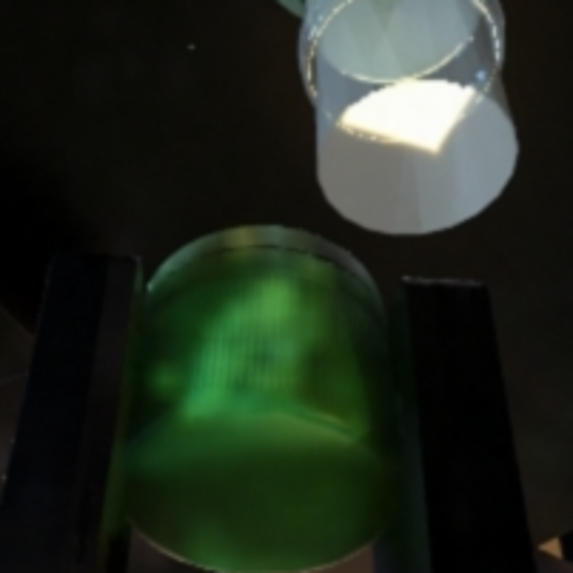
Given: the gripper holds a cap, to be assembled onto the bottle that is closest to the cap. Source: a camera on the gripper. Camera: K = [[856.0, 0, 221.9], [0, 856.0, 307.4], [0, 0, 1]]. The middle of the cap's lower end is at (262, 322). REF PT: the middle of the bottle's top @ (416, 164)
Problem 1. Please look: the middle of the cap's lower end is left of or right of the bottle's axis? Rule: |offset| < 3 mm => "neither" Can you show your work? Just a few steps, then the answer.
Leading end at (262, 322), bottle at (416, 164)
Gap along the axis ≈ 14.9 mm
Pushed straight on, it lands at (265, 223)
Its miss has a component of 153.0 px left
Scale that way ≈ 9.11 px/mm
Offset = 153.0 / 9.11 = 16.8 mm
Answer: Left
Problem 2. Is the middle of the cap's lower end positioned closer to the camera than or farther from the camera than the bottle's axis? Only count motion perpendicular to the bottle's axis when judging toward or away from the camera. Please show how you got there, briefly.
Leading end at (262, 322), bottle at (416, 164)
Gap along the axis ≈ 14.9 mm
Pushed straight on, it lands at (265, 223)
Its miss has a component of 48.5 px farther from the camera
Scale that way ≈ 6.81 px/mm
Offset = 48.5 / 6.81 = 7.1 mm
Answer: Farther
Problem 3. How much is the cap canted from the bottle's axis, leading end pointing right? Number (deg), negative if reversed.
-1
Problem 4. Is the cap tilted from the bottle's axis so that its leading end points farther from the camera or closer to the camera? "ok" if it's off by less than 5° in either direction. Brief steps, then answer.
If it were straight, the cap would be seen about 50° from end-on
It's seen about 42° from end-on
Its tail end leans 50 - 42 = 8° closer to the camera, so its leading end points farther from the camera
Answer: Farther
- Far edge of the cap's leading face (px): (273, 404)
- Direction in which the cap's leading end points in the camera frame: [0.05, -0.66, 0.75]
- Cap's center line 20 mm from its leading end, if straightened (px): (256, 494)
